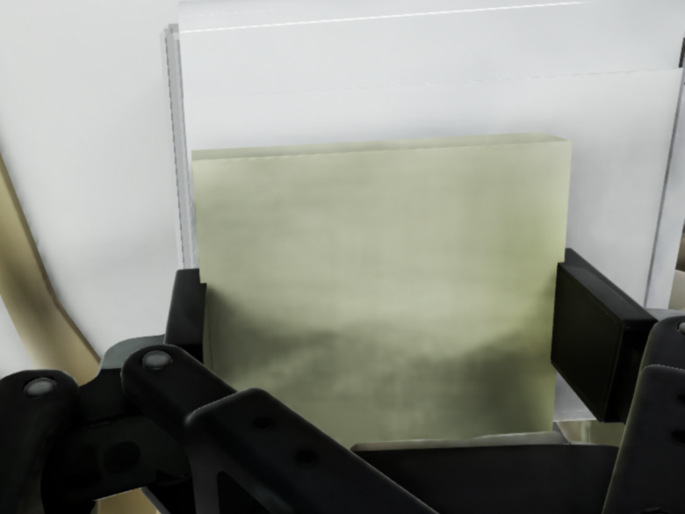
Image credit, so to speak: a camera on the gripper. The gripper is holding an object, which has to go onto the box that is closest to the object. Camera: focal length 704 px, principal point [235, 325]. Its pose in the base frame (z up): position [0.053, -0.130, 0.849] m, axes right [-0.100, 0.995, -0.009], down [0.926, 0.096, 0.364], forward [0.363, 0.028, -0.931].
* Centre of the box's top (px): [423, 238]
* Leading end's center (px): [365, 309]
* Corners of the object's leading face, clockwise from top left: [190, 150], [539, 130], [521, 450], [213, 466]
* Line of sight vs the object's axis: 18°
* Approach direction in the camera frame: [0.01, -0.36, 0.93]
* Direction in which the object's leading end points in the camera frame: [0.00, -0.27, 0.96]
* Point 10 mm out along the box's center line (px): [433, 249]
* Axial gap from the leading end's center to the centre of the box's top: 14.4 mm
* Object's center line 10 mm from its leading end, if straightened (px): [373, 325]
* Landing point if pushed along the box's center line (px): [356, 289]

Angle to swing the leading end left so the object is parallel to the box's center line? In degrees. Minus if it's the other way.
-1

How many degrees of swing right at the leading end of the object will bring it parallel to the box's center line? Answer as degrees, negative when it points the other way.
1

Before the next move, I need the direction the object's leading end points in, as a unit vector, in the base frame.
[0.10, 0.00, -0.99]

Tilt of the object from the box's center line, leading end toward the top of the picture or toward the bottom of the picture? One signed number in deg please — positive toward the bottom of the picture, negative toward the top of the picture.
6

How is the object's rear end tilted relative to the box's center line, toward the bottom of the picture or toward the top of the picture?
Up

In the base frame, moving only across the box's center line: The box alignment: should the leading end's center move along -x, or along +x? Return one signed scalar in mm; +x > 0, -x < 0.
-14.8

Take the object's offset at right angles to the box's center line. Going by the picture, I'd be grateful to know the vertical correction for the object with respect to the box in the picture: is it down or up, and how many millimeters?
Up, 13.3 mm

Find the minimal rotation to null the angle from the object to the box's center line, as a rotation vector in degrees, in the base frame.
[0, 6, 0]

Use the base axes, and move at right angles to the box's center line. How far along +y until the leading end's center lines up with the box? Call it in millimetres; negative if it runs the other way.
14.1
